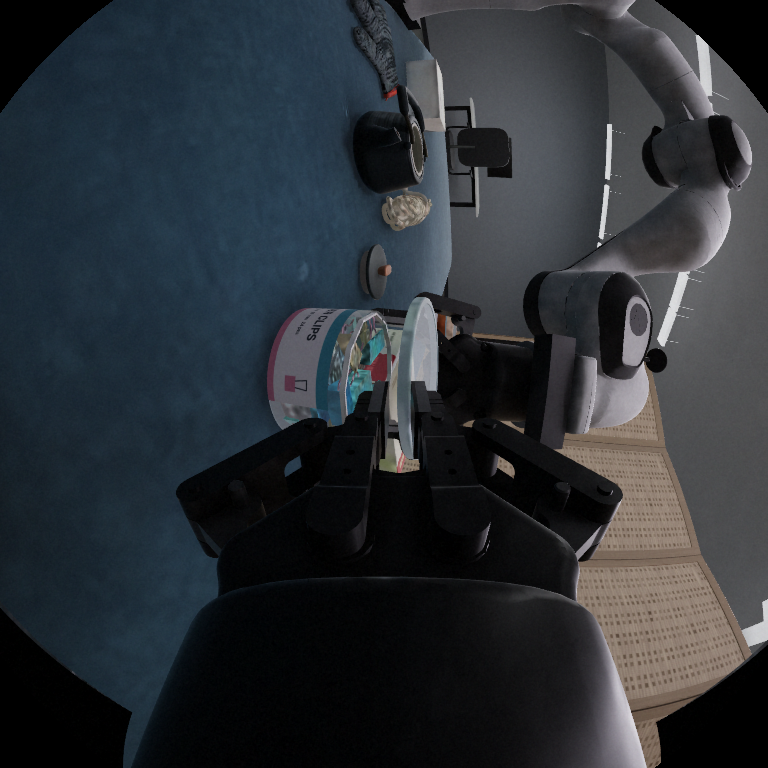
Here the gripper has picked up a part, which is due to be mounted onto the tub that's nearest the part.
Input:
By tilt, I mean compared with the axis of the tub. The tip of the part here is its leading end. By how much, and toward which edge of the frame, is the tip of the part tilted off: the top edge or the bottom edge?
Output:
3° toward the bottom edge
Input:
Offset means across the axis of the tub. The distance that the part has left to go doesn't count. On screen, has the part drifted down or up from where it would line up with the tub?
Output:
Up
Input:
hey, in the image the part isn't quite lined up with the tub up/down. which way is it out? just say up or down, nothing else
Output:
up
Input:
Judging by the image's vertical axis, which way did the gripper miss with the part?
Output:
Up
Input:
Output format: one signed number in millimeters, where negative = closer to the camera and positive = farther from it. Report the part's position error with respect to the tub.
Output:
-11.1
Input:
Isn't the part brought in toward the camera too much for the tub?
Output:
Yes
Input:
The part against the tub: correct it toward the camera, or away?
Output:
away
